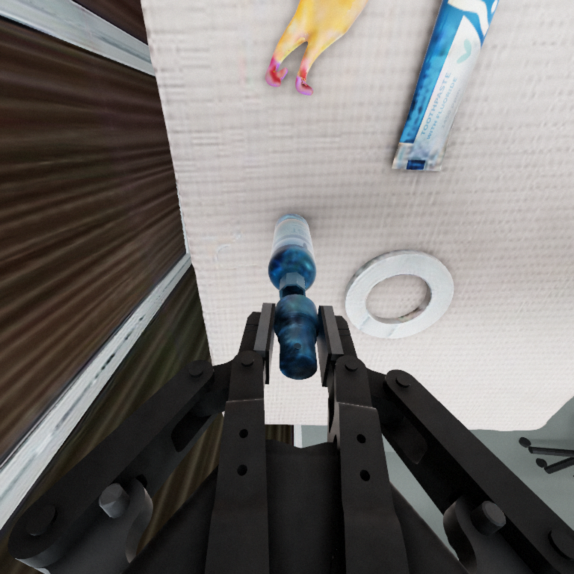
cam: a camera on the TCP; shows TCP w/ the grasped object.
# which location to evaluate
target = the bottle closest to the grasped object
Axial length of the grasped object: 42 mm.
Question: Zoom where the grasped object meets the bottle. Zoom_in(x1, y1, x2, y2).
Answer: zoom_in(210, 230, 380, 400)
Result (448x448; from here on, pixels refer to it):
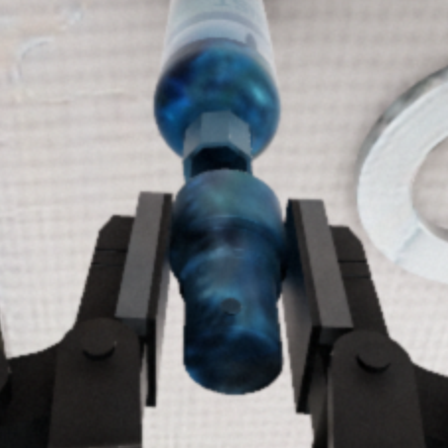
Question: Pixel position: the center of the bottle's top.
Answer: (217, 172)
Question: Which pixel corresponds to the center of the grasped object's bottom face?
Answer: (227, 212)
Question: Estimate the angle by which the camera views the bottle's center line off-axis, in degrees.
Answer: 33°
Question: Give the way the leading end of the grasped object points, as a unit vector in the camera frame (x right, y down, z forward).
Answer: [0.03, -0.54, 0.84]
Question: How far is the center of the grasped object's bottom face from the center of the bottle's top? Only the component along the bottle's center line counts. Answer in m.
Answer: 0.0239 m
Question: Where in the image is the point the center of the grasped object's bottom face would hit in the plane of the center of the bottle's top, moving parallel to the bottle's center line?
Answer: (226, 155)
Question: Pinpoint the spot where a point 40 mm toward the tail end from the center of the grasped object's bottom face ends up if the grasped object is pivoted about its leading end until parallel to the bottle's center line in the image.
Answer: (229, 351)
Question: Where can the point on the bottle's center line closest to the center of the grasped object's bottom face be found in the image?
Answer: (217, 230)
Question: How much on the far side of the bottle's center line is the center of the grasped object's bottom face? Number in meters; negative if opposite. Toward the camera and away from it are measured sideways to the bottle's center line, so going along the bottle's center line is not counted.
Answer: -0.0052
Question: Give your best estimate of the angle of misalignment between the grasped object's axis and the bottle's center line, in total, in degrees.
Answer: 1°
